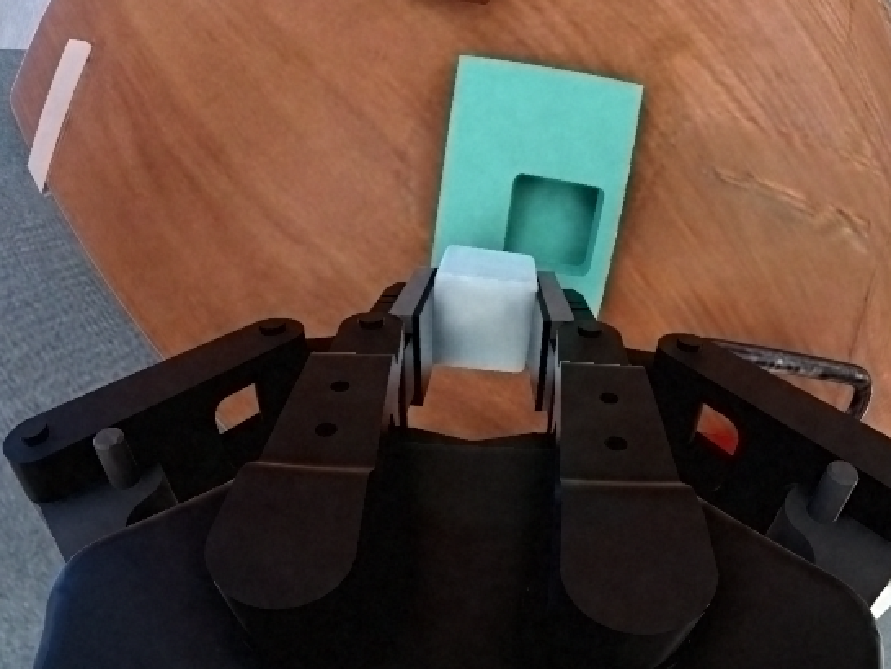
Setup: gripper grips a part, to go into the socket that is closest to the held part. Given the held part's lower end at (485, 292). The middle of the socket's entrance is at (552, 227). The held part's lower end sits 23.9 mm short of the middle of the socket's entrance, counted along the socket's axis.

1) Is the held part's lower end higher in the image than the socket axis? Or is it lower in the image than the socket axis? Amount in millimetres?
14.8 mm lower
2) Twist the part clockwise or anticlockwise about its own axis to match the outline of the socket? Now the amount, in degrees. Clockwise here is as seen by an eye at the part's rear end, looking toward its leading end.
1° clockwise
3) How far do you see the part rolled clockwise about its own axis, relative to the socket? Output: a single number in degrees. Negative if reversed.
-1
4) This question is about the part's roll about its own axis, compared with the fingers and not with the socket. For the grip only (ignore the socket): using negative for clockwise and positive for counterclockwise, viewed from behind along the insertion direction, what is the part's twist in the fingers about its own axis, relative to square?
-5°
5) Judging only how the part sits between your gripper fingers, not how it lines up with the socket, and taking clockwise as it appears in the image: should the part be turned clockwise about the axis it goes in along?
No
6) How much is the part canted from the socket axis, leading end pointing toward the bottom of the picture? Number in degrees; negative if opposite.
-1
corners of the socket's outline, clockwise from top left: (514, 172), (606, 188), (587, 280), (499, 264)
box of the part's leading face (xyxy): [437, 242, 535, 338]
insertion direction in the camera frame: [0.12, -0.25, 0.96]
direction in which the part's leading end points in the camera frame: [0.04, -0.28, 0.96]
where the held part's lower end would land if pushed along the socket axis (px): (492, 269)
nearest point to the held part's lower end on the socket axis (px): (555, 243)
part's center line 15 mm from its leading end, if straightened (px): (479, 312)
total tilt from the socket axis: 5°
